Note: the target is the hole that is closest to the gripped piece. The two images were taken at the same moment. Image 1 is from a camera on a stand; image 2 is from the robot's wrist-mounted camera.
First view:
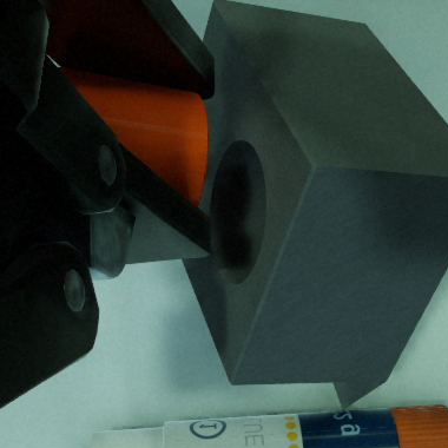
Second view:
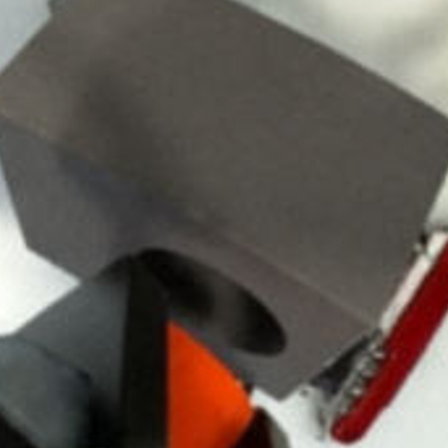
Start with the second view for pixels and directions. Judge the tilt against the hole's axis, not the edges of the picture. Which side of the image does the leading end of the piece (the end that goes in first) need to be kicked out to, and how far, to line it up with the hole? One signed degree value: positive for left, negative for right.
4.7°

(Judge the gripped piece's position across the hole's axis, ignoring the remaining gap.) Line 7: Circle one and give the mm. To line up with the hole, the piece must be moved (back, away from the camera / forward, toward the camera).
Back, away from the camera, 9.7 mm

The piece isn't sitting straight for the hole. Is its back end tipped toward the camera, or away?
Toward

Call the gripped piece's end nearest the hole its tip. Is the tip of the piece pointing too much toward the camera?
No
